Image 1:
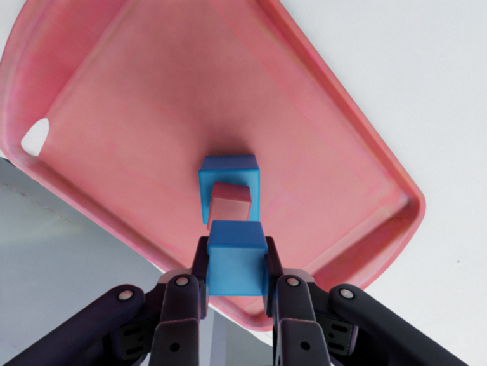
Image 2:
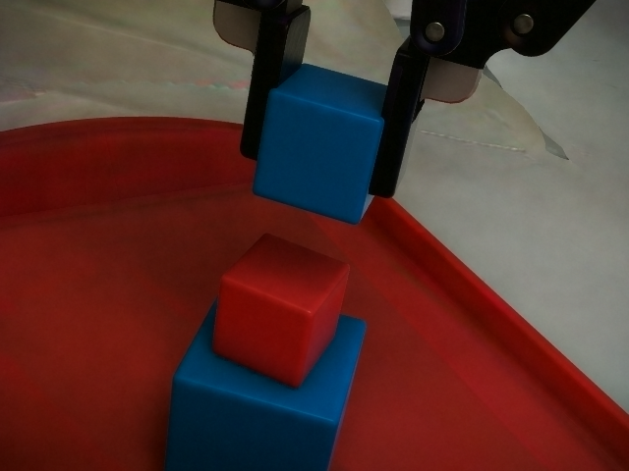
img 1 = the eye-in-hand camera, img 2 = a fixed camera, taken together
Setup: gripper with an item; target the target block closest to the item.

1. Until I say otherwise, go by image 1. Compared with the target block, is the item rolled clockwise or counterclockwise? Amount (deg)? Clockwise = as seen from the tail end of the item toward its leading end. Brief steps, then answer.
Across its leading end, its midline runs from (211, 241) to (259, 242)
Matched to the target block, that would run from (211, 238) to (259, 245)
So it's rolled about 7° counterclockwise
Final answer: counterclockwise, 7°
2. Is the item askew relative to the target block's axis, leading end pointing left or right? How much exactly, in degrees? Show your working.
Leading end at (235, 242)
20 mm back along its center line: (236, 261)
If it were straight, that would be at (235, 264)
The difference has a component of 0.2 px right
At about 1.9 px/mm, that's 0.2 / 1.9 = 0.1 mm
Its tail end leans asin(0.1 / 20) = 0° that way
Final answer: 0°
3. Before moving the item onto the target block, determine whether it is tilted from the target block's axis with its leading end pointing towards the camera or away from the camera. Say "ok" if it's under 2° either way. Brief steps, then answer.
If it were straight, the item would be seen about 35° from end-on
It's seen about 29° from end-on
Its tail end leans 35 - 29 = 6° towards the camera, so its leading end points away from the camera
Final answer: away
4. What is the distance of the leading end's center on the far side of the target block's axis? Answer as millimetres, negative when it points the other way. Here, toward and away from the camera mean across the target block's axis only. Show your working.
Image 1: leading end at (235, 242), target block at (228, 216)
Image 2: leading end at (318, 191), target block at (287, 269)
Let g be the gap along the axis, d the offset away from image 1's camera, and s the offset to the right in image 1
s ≈ 4.8 mm
In image 1 it looks 15.2 mm out along the axis: 0.48 g + 0.88 d - 0.03 s = 15.2
In image 2 it looks 22.1 mm out along the axis: 0.81 g - 0.57 d - 0.12 s = 22.1
Solving: g = 29.1 mm, d = 1.6 mm
Final answer: +1.6
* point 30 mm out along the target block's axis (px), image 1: (227, 240)
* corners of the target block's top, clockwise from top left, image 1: (211, 195), (252, 201), (245, 236), (206, 231)
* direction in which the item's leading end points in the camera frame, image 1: [-0.04, -0.27, 0.96]
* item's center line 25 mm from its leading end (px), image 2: (336, 104)
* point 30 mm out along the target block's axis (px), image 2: (303, 180)
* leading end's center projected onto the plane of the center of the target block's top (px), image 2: (301, 276)
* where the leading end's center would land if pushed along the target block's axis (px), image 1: (235, 218)
